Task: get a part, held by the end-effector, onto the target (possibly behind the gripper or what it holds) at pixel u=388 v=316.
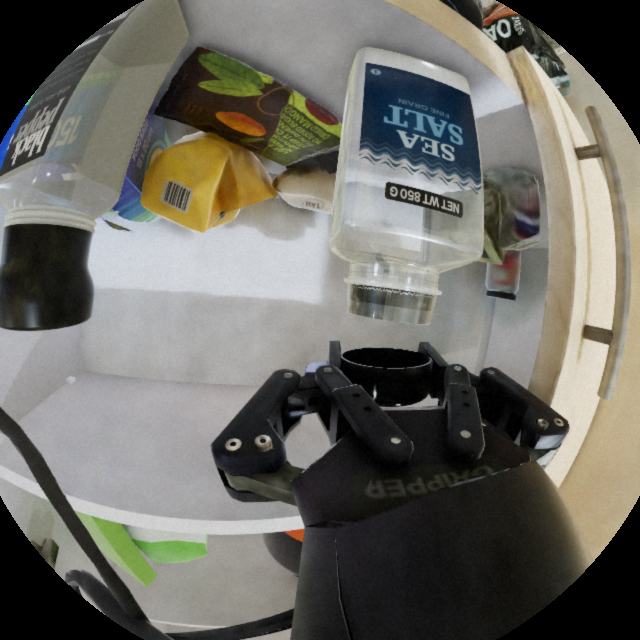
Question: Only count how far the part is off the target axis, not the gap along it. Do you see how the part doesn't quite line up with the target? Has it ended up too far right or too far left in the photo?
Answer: It's ended up too far right.

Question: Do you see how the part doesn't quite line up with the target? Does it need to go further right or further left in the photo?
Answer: It needs to go further left.

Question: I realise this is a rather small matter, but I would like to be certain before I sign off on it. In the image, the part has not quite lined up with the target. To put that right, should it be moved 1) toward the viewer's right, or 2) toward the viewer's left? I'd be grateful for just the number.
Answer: 2

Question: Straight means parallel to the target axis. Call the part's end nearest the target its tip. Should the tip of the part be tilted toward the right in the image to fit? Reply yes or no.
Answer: yes

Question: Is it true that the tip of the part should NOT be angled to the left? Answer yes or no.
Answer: yes

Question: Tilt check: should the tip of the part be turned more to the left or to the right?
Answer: right
